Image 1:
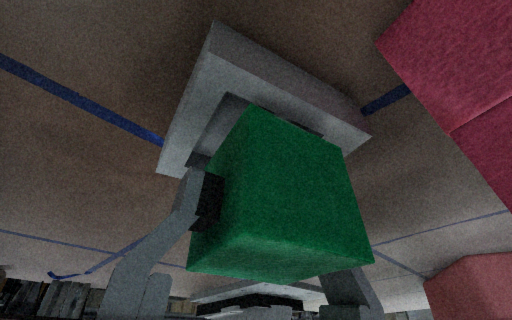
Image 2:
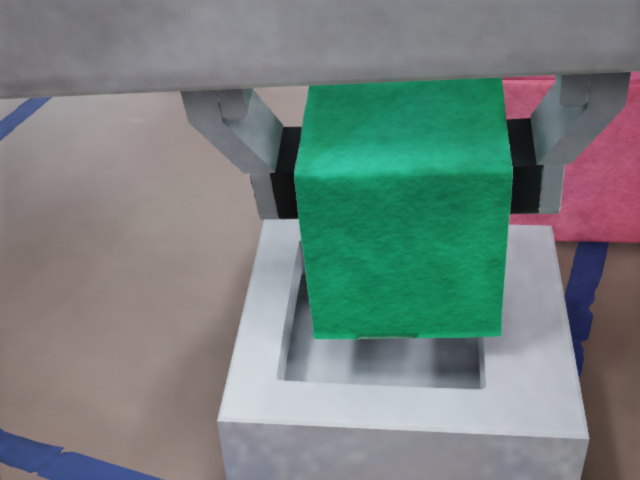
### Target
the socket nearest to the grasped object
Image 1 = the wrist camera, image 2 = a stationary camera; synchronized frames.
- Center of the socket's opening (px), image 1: (249, 152)
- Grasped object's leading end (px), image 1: (266, 160)
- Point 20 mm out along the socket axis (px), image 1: (249, 184)
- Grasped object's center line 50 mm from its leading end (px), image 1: (264, 270)
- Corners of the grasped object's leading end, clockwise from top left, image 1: (250, 101), (341, 148), (276, 196), (202, 170)
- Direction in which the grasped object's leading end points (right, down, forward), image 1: [0.05, -0.77, 0.63]
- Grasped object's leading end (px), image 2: (406, 268)
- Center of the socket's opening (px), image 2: (384, 307)
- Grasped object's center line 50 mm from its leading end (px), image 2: (395, 107)
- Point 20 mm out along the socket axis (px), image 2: (384, 248)
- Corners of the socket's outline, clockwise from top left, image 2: (299, 239), (477, 244), (488, 390), (273, 380)
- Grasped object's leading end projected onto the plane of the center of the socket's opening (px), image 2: (406, 291)
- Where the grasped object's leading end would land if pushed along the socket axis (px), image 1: (265, 147)
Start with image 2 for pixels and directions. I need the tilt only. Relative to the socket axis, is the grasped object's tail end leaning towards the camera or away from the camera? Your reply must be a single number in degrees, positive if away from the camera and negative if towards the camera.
-2
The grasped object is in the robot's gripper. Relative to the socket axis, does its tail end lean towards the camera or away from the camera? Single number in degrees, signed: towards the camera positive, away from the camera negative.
+2
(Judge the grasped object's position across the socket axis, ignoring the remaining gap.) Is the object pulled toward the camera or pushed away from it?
pushed
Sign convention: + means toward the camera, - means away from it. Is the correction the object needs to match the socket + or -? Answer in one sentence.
The correction is +.
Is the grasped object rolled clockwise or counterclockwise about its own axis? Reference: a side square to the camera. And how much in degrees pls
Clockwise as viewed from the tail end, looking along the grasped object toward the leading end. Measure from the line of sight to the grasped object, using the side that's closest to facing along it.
Clockwise, 3°
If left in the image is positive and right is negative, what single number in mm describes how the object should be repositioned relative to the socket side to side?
+6 mm
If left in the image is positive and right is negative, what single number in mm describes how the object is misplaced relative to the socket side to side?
-6 mm
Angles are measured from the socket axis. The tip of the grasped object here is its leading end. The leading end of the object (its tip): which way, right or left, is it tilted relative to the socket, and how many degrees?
Right, 4°
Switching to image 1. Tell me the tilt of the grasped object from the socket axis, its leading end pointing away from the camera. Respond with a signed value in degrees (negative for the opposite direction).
+1
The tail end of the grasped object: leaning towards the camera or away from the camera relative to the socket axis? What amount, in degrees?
Towards, 1°
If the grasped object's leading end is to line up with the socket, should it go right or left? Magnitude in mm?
Left, 9 mm
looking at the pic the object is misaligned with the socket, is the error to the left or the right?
to the right
